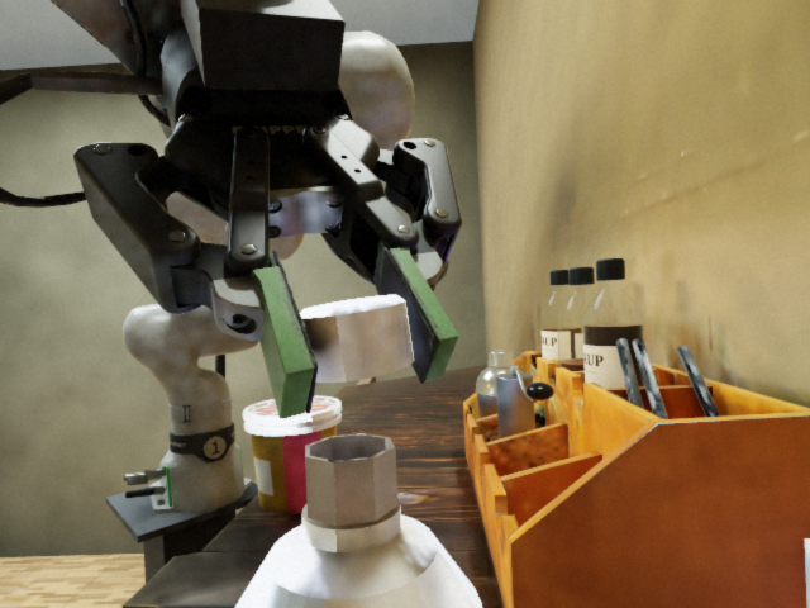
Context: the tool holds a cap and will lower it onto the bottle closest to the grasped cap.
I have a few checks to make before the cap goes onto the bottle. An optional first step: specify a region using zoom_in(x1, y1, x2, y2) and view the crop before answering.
zoom_in(210, 250, 470, 510)
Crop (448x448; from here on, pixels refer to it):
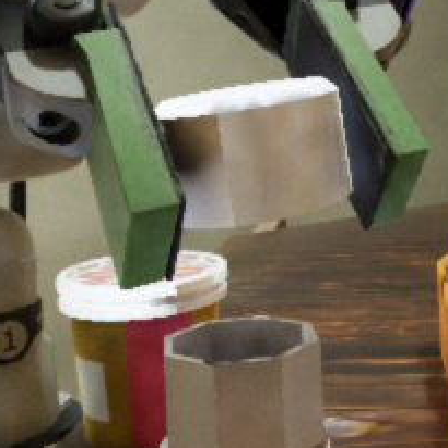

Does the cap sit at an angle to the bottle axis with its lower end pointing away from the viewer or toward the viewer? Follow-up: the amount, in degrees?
3° away

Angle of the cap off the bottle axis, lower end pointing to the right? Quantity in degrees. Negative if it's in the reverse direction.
6

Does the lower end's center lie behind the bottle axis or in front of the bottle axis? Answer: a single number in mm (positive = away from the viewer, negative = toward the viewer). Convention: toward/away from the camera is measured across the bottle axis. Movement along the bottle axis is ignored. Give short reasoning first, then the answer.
Lower end at x=260, y=203, bottle at x=241, y=337
Gap along the axis ≈ 22.1 mm
Pushed straight on, it lands at x=266, y=326
Its miss has a component of 8.9 px away from the viewer
Scale that way ≈ 1.67 px/mm
Offset = 8.9 / 1.67 = 5.3 mm
Answer: 5.3
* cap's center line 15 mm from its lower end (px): x=247, y=120
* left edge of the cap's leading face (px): x=167, y=218
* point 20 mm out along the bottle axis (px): x=235, y=221
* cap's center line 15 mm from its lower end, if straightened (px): x=256, y=119
